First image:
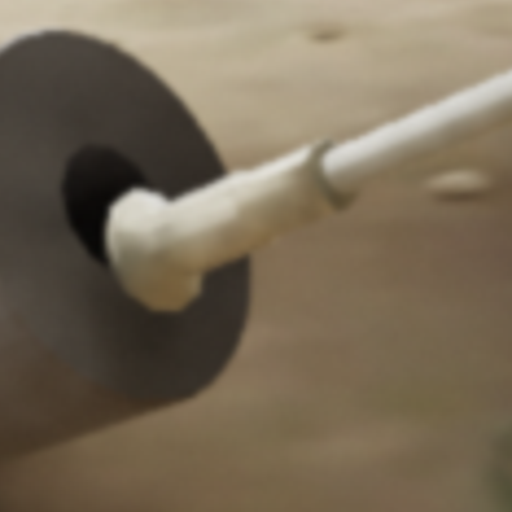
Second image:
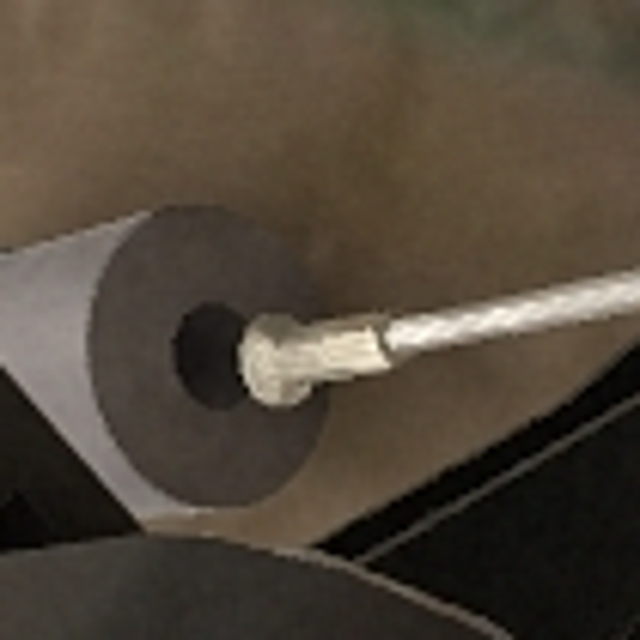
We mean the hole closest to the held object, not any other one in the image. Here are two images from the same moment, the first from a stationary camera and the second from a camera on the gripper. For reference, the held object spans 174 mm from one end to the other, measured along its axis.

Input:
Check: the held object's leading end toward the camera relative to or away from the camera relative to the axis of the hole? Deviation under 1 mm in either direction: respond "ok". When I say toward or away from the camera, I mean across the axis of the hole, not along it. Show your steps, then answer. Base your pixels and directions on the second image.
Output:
The second image: leading end at (265, 362), hole at (216, 355)
The first image: leading end at (135, 259), hole at (113, 209)
Let g be the gap along the axis, d the offset away from the second image's camera, and s the offset downward in the second image
s ≈ 1.5 mm
In the second image it looks 4.5 mm out along the axis: 0.62 g + 0.78 d - 0.01 s = 4.5
In the first image it looks -0.2 mm out along the axis: 0.77 g - 0.14 d - 0.62 s = -0.2
Solving: g = 1.7 mm, d = 4.4 mm
=> away

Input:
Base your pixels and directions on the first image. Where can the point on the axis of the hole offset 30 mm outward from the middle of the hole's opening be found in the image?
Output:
(444, 53)

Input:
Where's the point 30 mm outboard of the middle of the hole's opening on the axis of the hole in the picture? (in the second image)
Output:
(439, 316)

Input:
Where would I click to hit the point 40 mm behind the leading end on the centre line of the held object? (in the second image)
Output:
(583, 300)

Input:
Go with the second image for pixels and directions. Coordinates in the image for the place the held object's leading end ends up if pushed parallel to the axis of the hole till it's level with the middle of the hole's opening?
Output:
(254, 364)

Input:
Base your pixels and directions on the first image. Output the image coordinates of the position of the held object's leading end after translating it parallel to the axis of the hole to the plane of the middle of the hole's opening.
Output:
(119, 266)
